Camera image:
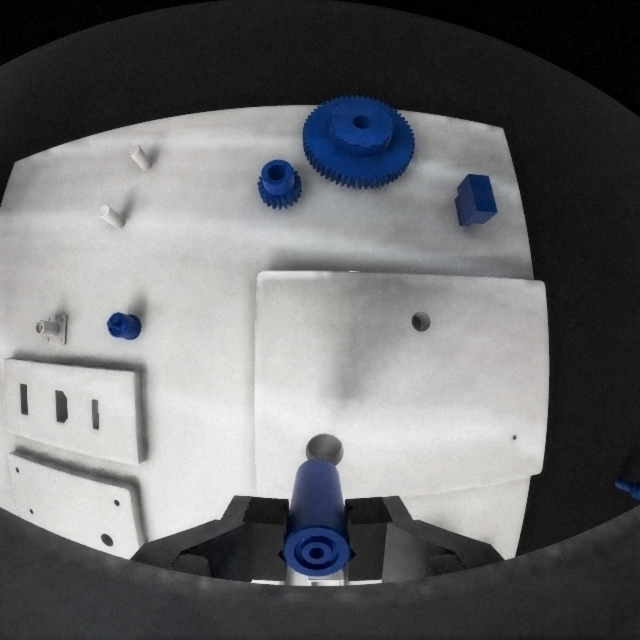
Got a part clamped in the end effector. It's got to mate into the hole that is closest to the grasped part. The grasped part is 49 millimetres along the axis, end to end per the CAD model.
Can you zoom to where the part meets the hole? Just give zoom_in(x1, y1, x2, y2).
zoom_in(220, 380, 430, 590)
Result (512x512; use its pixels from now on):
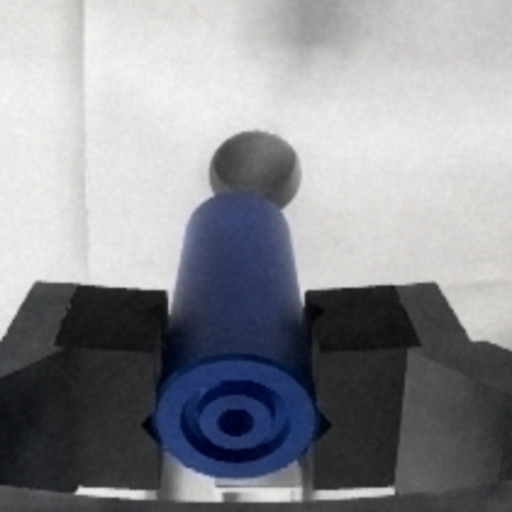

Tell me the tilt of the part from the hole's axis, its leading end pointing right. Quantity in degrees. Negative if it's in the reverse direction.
0

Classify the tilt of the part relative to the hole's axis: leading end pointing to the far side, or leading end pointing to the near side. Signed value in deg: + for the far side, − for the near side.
-1

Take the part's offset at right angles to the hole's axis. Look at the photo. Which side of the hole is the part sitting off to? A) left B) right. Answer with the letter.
A

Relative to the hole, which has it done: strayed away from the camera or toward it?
away

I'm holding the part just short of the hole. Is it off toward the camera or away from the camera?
It's off away from the camera.
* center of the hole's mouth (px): (255, 174)
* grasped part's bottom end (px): (237, 238)
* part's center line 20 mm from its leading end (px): (237, 295)
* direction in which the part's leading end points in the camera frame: [0.00, 0.09, 1.00]
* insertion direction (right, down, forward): [-0.01, 0.11, 0.99]
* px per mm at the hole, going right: 5.5
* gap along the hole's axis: 26.4 mm
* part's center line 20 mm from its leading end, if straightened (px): (237, 292)
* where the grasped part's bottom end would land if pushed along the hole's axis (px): (237, 187)
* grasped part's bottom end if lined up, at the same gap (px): (259, 222)
